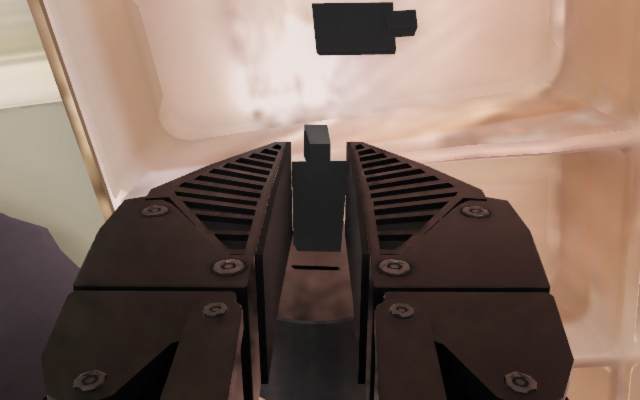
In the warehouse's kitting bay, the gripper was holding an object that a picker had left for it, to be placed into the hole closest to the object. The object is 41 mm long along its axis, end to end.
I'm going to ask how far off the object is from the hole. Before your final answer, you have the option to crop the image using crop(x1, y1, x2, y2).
crop(200, 90, 480, 370)
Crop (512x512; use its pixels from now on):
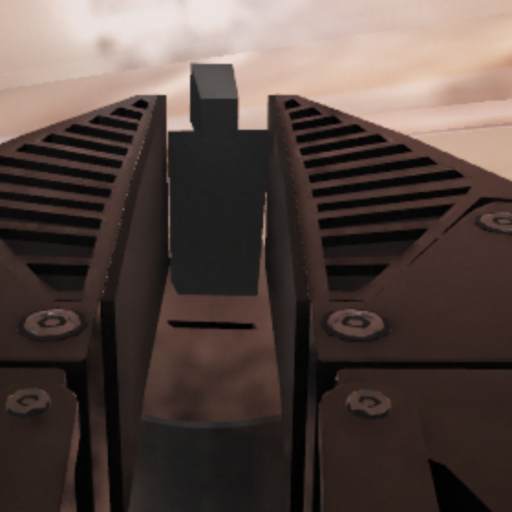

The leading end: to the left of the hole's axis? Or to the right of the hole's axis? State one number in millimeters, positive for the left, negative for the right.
0

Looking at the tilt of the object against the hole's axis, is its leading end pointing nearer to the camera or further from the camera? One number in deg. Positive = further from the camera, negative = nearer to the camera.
+13

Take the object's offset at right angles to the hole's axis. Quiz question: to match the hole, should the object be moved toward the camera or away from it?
Away from it

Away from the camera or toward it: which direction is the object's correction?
Away from the camera.

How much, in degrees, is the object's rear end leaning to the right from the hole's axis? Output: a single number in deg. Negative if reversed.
+1
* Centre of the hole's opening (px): (212, 325)
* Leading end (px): (215, 296)
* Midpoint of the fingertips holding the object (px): (216, 184)
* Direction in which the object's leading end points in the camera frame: [-0.01, 0.80, 0.60]
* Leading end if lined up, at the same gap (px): (212, 292)
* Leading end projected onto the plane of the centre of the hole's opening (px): (215, 330)
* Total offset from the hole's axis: 2 mm
